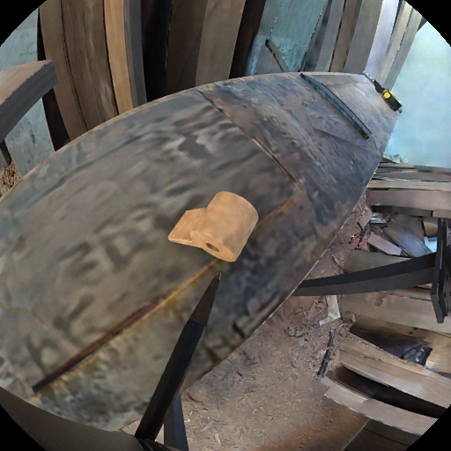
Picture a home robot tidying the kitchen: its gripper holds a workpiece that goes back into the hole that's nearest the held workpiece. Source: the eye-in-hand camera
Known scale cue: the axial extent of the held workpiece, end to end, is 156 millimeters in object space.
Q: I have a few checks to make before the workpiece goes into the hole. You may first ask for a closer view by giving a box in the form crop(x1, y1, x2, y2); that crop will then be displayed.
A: crop(160, 220, 270, 330)
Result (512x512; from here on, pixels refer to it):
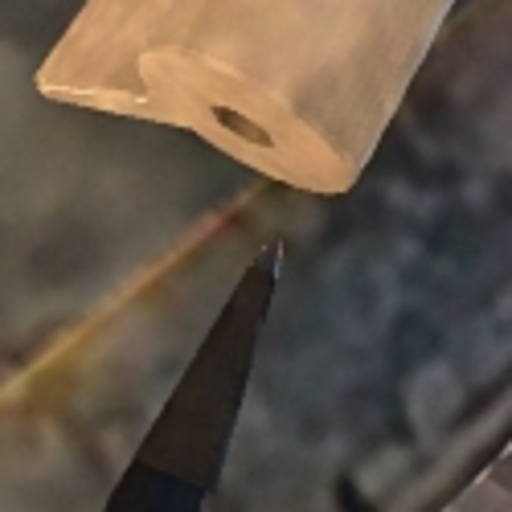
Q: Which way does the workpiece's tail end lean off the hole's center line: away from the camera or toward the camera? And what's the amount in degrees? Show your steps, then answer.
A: If it were straight, the workpiece would be seen about 79° from end-on
It's seen about 74° from end-on
Its tail end leans 79 - 74 = 5° toward the camera, so its leading end points away from the camera
Answer: Toward, 5 degrees
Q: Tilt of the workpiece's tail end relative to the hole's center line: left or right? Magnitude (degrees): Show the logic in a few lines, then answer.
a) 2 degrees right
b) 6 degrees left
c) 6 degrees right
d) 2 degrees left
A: Leading end at (277, 238)
10 mm back along its center line: (227, 354)
If it were straight, that would be at (212, 348)
The difference has a component of 15.2 px right
At about 13.29 px/mm, that's 15.2 / 13.29 = 1.1 mm
Its tail end leans asin(1.1 / 10) = 6° that way, so its leading end points left
Answer: c
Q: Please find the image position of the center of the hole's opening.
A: (241, 126)
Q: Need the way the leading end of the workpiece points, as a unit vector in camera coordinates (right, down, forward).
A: [0.36, -0.80, 0.48]
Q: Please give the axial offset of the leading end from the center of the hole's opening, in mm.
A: 6.5 mm
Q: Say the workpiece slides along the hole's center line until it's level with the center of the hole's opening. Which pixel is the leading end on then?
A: (316, 169)
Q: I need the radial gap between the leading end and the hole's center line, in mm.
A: 6.9 mm
